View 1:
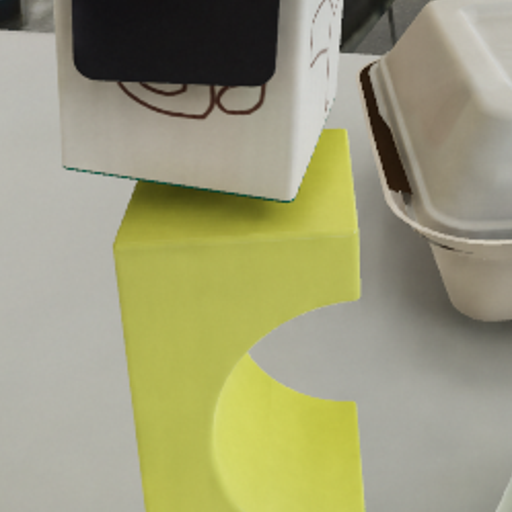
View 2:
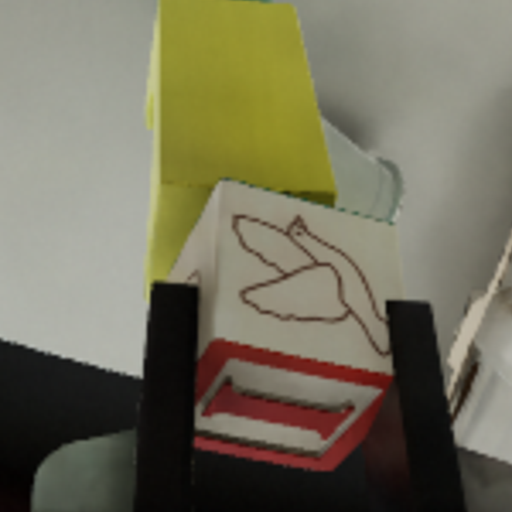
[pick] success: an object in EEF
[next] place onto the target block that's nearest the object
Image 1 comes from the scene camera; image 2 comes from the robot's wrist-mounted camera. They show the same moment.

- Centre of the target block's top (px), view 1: [244, 177]
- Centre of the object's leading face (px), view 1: [212, 127]
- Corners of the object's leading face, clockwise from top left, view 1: [149, 68], [336, 94], [293, 204], [58, 168]
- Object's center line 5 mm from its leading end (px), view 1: [212, 95]
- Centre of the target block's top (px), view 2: [237, 252]
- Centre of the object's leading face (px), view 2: [276, 257]
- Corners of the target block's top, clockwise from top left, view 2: [159, 182], [340, 193], [307, 312], [143, 305]
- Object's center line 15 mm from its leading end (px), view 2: [276, 331]
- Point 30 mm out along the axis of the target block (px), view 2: [255, 395]
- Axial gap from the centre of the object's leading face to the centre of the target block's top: 5.1 mm
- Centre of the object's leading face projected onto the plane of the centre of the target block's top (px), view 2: [272, 236]
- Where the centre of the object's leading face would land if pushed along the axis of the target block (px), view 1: [214, 161]

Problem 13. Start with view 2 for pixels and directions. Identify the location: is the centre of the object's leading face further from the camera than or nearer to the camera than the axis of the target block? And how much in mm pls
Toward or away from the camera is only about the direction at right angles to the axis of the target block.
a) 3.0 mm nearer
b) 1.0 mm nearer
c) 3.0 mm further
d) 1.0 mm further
a

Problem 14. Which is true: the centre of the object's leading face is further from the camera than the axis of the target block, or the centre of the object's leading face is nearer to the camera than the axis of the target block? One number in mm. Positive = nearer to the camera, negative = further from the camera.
+3.0

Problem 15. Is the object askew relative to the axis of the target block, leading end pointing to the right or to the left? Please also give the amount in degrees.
6.5 deg right

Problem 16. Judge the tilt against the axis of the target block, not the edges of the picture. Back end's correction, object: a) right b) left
a

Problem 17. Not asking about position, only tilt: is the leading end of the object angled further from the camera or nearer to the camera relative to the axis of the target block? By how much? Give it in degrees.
4.0 deg nearer

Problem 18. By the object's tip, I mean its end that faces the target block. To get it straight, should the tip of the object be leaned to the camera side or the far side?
Lean it 4.0° to the far side.

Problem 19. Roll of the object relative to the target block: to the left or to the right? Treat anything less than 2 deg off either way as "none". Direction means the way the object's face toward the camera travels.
Right

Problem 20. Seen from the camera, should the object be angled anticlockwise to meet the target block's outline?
Yes

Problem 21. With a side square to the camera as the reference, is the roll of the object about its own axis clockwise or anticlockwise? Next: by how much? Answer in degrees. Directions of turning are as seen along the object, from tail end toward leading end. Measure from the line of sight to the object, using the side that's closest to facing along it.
22.2 deg clockwise
